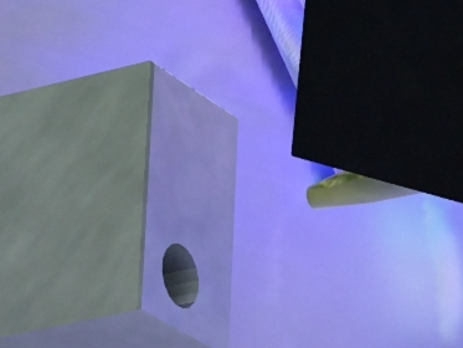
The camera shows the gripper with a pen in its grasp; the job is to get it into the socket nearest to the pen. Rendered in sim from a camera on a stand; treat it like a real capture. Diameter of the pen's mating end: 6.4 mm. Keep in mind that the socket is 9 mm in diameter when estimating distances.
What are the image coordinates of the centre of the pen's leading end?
(309, 198)

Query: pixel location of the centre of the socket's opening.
(180, 275)

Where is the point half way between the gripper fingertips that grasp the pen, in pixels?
(429, 137)

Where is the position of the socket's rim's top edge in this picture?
(173, 243)

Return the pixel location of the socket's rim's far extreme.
(197, 272)

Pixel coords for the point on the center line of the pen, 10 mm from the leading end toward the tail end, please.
(373, 181)

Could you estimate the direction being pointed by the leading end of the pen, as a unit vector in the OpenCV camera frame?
[-0.83, 0.26, 0.49]

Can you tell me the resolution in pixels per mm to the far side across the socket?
3.9

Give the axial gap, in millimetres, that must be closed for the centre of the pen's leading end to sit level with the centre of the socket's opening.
24 mm

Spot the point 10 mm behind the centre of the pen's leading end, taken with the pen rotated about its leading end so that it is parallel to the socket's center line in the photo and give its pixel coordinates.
(374, 185)

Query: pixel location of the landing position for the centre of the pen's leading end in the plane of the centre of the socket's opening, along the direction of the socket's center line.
(160, 230)

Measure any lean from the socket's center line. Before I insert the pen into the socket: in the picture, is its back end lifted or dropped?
Lifted

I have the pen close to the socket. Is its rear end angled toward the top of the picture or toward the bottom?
Top

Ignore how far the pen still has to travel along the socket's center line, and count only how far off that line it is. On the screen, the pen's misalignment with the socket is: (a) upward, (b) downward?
(a) upward

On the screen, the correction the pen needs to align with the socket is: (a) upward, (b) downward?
(b) downward

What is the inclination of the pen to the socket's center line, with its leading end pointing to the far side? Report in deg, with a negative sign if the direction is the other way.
0

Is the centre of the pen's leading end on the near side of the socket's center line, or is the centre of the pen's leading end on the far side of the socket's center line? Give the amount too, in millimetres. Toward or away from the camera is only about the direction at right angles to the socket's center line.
3 mm to the near side
